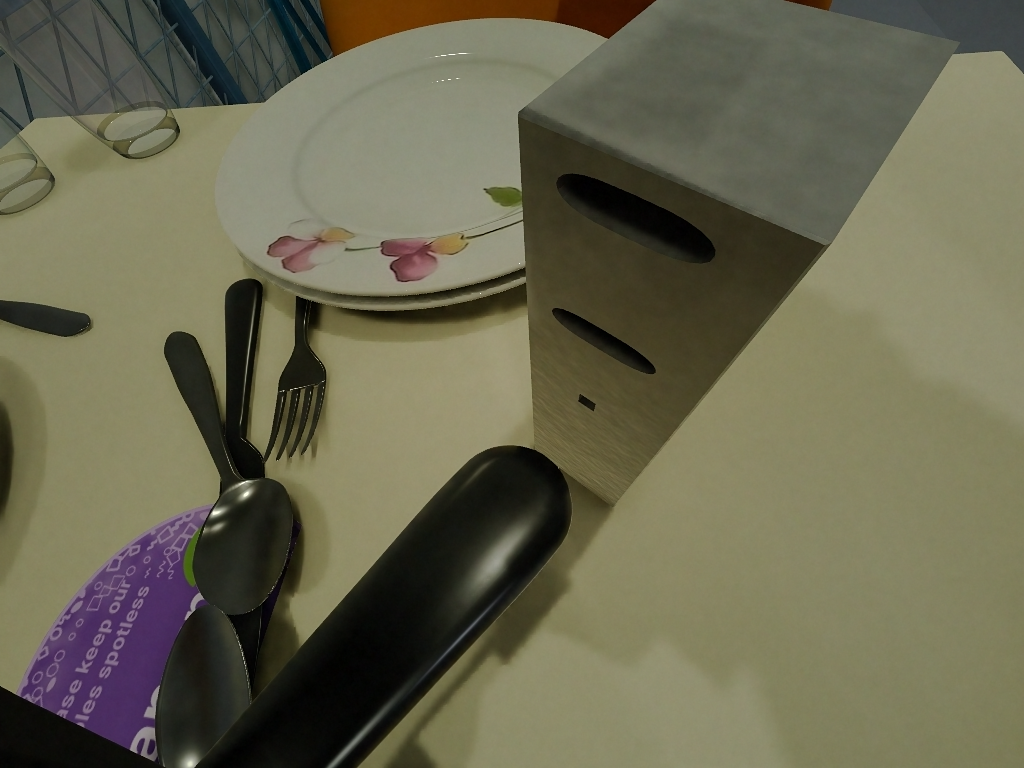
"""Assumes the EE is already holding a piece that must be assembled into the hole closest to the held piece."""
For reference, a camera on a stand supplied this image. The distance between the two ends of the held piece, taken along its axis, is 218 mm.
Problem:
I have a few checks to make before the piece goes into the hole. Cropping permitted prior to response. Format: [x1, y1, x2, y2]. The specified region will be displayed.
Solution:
[200, 198, 770, 768]
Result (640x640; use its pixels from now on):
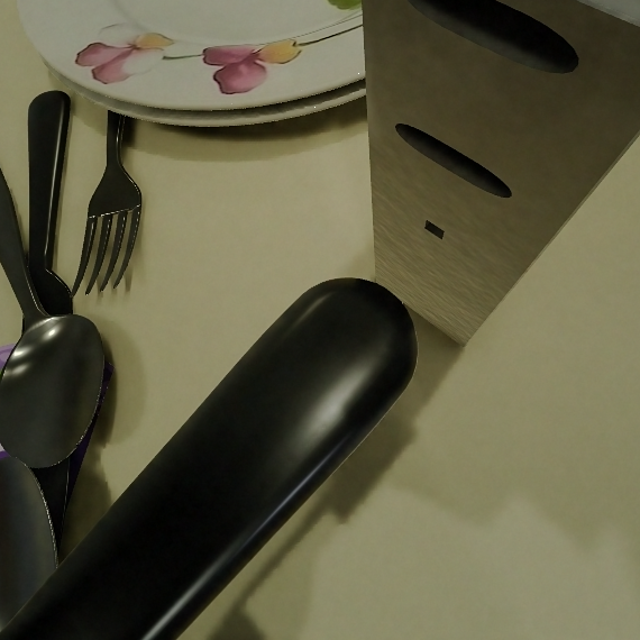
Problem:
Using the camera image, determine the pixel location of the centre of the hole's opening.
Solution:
[450, 159]
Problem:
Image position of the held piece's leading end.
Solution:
[391, 292]
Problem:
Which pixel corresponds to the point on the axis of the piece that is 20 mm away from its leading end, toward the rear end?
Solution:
[304, 392]
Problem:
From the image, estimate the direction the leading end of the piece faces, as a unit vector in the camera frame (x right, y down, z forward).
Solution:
[0.65, -0.64, 0.41]
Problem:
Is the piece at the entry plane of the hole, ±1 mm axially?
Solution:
no
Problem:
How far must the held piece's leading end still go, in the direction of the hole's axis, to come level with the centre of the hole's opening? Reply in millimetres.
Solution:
24.0 mm
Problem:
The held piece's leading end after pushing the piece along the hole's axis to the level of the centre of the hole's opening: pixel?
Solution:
[473, 187]
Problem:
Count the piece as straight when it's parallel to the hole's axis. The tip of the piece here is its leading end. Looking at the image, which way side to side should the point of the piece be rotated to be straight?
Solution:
Left
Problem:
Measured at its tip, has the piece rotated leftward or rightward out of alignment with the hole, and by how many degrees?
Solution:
Rightward, 3°
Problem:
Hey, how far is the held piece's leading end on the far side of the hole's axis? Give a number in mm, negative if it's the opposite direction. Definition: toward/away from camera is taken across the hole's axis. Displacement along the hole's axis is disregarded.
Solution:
+2.9
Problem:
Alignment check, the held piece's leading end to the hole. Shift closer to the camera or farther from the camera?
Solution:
closer
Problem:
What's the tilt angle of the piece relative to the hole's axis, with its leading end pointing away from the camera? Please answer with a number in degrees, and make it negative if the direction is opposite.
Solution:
+6
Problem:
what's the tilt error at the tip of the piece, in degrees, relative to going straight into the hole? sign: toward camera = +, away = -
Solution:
-6°
